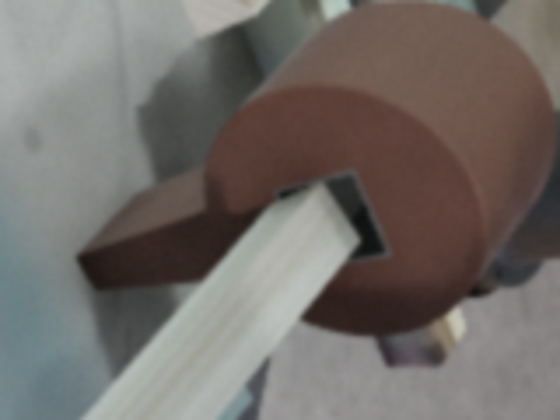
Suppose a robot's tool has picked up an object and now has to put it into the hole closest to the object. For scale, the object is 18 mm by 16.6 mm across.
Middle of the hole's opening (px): (331, 222)
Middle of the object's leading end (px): (315, 222)
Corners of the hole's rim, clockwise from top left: (277, 193), (351, 174), (386, 253), (312, 265)
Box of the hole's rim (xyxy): [277, 174, 386, 265]
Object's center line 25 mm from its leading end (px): (262, 284)
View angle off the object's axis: 44°
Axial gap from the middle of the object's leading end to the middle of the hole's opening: 0.2 mm
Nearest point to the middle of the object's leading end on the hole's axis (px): (330, 223)
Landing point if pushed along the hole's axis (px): (315, 221)
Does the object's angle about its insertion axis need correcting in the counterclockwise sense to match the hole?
No.
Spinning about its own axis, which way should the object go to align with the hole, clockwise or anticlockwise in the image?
It should go clockwise.
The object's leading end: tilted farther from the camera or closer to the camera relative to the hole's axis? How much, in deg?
0°
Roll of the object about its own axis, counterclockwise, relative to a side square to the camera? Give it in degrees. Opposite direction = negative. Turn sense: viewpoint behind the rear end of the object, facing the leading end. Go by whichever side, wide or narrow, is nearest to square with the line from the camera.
-23
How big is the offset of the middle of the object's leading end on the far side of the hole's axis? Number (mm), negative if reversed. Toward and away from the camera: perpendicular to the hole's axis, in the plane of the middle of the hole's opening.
+2.5
